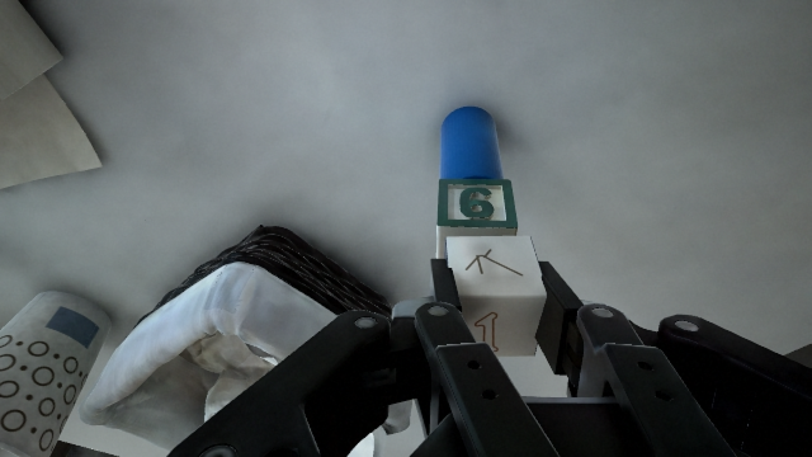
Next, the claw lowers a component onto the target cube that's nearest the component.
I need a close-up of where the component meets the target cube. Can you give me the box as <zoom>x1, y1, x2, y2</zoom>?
<zoom>380, 190, 590, 400</zoom>
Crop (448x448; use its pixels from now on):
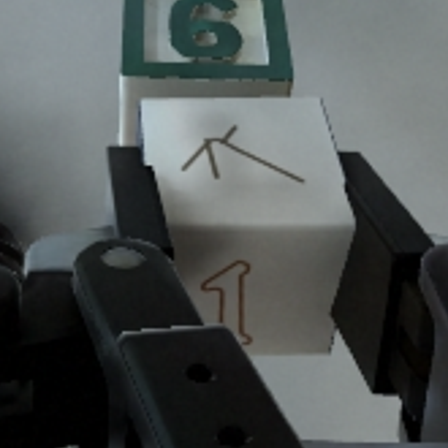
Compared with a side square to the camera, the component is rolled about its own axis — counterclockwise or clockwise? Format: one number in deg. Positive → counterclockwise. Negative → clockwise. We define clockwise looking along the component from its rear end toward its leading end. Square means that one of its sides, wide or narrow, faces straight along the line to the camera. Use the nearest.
-13
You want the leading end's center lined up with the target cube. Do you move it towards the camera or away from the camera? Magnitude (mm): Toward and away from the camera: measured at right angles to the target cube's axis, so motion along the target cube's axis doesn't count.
0.2 mm away
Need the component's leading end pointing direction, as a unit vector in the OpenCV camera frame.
[0.00, -0.61, 0.80]
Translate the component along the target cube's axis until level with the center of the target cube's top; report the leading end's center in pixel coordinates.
[219, 139]
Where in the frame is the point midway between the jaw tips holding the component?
[225, 205]
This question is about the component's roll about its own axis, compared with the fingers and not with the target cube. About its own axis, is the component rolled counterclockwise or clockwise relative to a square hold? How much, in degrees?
2 degrees counterclockwise
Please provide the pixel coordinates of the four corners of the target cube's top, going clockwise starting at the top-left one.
[119, 76], [295, 80], [274, 199], [117, 194]
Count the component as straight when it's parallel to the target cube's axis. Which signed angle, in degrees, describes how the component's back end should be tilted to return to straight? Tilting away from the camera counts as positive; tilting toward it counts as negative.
+5°
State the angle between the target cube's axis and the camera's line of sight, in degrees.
46
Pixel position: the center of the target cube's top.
[201, 140]
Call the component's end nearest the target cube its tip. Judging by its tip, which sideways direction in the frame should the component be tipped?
Right
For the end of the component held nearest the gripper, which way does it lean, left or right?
right
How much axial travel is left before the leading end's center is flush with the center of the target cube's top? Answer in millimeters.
5.6 mm
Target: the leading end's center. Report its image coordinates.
[221, 162]
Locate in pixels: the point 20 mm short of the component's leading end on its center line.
[238, 246]
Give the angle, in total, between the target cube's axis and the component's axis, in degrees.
7
